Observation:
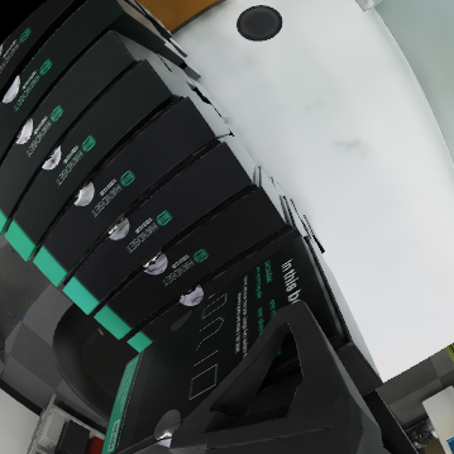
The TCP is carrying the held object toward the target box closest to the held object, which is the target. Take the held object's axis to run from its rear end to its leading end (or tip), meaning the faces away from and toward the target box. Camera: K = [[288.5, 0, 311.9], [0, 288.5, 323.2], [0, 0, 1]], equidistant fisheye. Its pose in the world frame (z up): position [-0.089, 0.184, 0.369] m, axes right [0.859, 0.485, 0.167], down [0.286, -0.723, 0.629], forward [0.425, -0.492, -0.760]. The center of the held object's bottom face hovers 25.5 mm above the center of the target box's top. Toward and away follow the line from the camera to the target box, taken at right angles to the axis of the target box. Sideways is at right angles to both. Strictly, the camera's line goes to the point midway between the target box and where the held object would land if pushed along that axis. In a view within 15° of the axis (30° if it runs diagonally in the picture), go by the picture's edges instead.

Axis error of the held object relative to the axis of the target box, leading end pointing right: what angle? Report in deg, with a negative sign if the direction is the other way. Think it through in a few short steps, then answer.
Leading end at (212, 322)
50 mm back along its center line: (206, 369)
If it were straight, that would be at (205, 369)
The difference has a component of 0.8 px right
At about 1.47 px/mm, that's 0.8 / 1.47 = 0.5 mm
Its rear end leans asin(0.5 / 50) = 1° that way, so its leading end points left
Answer: -1

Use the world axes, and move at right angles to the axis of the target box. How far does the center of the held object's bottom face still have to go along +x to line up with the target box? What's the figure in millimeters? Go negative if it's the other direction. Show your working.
Move right ≈ -7.2 mm, along [0.99, 0.15, 0.00]
Move to the far side ≈ 2.2 mm, along [0.15, -0.99, 0.00]
x: -7.2 × 0.99 + 2.2 × 0.15 = -6.8 mm
Answer: -6.8

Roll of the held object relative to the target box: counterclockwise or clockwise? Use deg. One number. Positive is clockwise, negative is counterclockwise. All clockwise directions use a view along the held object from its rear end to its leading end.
-3

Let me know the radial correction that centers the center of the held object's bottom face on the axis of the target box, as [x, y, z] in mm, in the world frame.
[-6.8, -3.2, 0.0]

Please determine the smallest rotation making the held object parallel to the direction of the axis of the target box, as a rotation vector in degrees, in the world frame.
[0, -1, 0]

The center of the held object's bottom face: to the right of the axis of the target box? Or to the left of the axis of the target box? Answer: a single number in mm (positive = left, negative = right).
-7.2
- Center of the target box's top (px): (207, 304)
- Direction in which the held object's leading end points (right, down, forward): [-0.18, -0.63, 0.76]
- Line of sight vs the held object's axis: 39 deg
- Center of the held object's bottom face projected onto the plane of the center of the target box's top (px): (215, 303)
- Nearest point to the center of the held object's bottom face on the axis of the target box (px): (203, 322)
